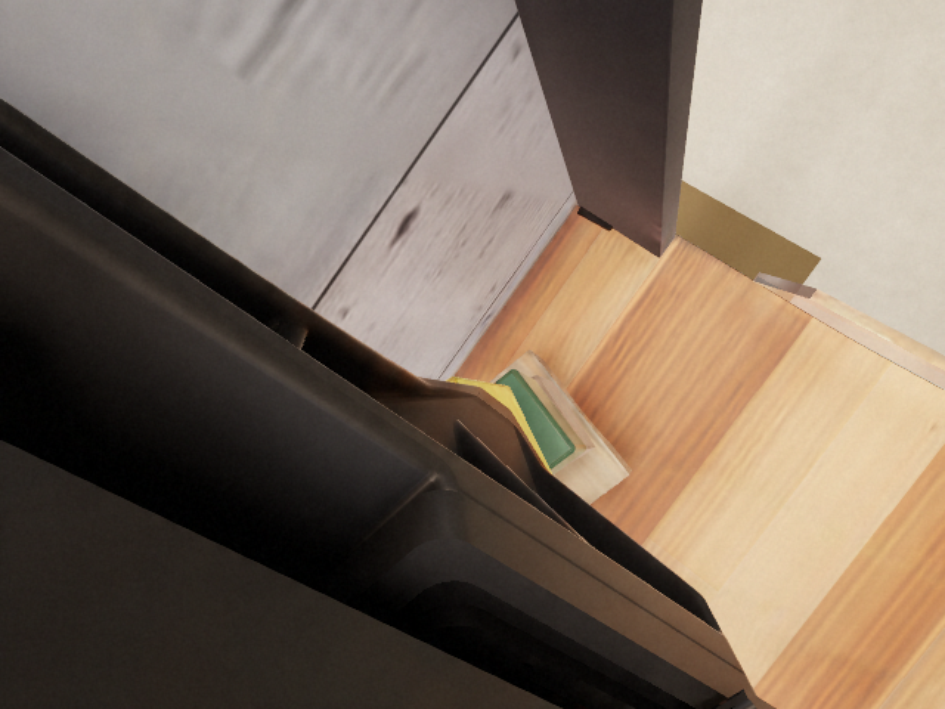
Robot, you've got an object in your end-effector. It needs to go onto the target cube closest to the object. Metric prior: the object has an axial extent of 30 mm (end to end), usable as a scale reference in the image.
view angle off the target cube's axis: 14 degrees
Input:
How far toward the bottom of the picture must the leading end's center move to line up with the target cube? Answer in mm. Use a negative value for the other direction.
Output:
-5.5
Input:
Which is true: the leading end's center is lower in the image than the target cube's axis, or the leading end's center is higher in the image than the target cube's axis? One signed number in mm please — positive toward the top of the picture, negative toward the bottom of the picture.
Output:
-5.5
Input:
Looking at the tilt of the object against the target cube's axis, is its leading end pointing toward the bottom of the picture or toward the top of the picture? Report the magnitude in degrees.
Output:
1 degree up
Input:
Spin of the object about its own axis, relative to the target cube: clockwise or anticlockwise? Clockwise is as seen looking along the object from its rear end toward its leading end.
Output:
clockwise
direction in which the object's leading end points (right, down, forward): [0.48, 0.12, 0.87]
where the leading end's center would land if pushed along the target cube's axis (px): (499, 456)
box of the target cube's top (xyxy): [438, 365, 577, 510]
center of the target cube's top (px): (505, 437)
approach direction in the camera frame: [0.30, 0.15, 0.94]
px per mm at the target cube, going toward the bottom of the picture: 3.5
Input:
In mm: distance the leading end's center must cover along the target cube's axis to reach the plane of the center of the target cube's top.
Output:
Unclear from nearly end-on: roughly 4 to 21 mm. A look from the side would help.
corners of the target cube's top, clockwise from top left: (438, 425), (513, 365), (577, 449), (496, 510)
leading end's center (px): (489, 457)
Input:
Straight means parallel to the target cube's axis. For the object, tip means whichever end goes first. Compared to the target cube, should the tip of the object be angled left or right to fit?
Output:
Left.
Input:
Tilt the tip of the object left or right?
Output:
Left
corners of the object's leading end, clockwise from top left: (429, 433), (508, 384), (558, 484), (470, 530)
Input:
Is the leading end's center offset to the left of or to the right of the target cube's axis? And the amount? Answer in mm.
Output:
1.9 mm left
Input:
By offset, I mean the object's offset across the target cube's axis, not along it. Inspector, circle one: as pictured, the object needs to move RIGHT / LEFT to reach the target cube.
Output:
Right
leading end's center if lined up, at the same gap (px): (496, 436)
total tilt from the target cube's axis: 11 degrees
